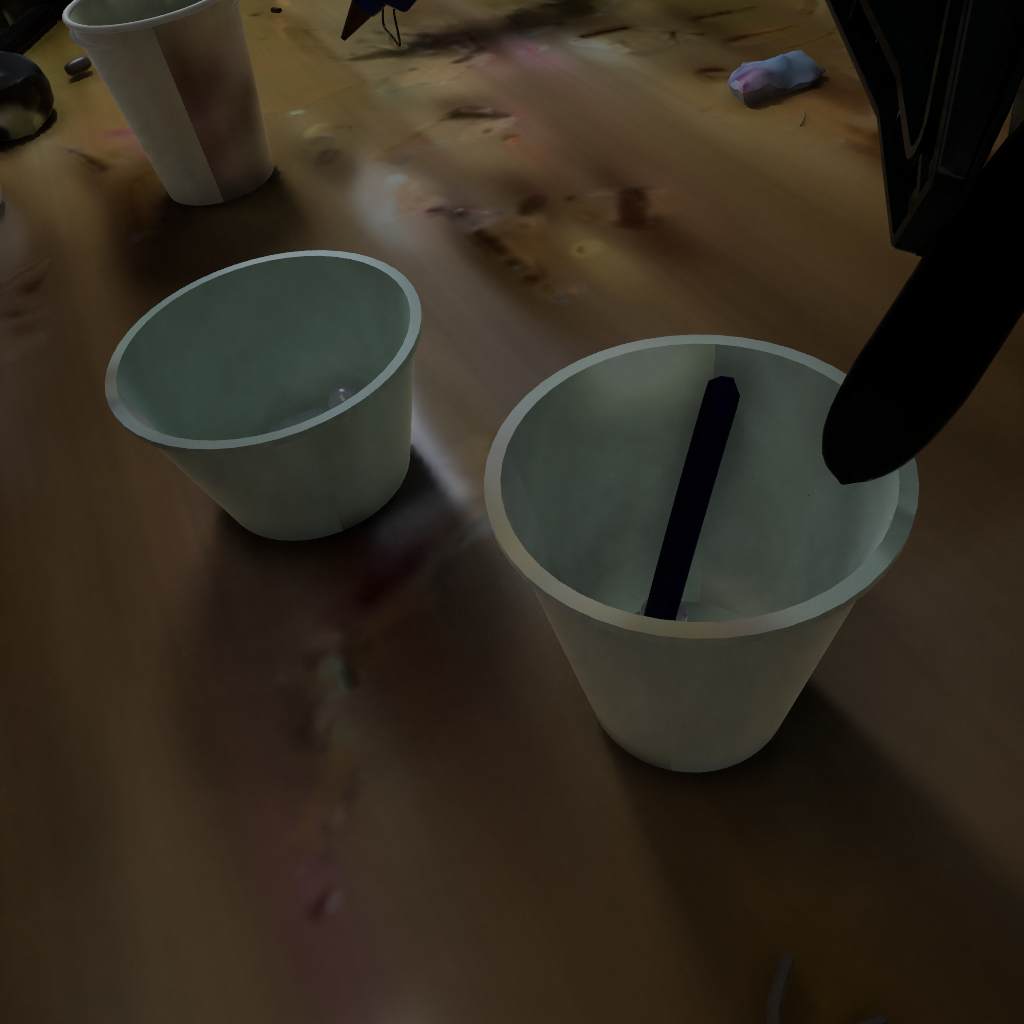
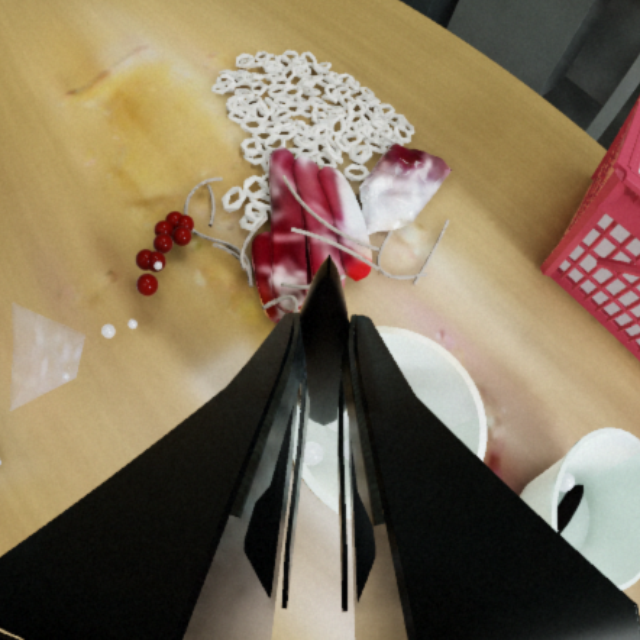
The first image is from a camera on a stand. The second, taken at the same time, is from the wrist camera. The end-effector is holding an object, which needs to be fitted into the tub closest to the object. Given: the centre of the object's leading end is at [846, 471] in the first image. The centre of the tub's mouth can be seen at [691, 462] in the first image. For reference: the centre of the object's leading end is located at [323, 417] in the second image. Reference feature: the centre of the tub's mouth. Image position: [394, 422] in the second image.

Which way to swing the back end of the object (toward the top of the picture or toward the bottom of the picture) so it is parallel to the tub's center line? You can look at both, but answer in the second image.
down
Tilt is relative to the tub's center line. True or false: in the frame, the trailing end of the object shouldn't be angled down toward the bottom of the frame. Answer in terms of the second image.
False
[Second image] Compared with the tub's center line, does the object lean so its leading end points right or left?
right
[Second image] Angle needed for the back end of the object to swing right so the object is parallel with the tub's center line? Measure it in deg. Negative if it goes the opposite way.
+13
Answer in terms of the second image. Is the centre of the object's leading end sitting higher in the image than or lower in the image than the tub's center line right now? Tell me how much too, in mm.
higher, 0.2 mm
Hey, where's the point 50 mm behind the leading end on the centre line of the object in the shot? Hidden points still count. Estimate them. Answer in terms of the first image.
[1000, 236]
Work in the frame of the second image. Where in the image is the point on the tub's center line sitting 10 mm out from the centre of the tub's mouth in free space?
[405, 415]
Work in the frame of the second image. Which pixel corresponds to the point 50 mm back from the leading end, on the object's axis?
[323, 337]
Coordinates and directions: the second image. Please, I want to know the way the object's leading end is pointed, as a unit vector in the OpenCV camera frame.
[-0.01, 0.73, 0.69]
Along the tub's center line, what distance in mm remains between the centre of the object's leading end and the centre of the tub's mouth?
2.8 mm
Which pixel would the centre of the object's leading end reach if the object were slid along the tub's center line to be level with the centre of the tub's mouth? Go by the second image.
[321, 419]
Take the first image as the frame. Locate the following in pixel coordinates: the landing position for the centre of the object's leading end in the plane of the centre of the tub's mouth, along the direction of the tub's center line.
[843, 483]
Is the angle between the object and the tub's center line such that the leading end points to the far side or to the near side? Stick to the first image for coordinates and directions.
far side
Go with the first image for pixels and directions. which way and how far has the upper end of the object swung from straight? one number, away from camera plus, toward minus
-9°
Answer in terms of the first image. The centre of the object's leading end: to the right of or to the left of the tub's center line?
right
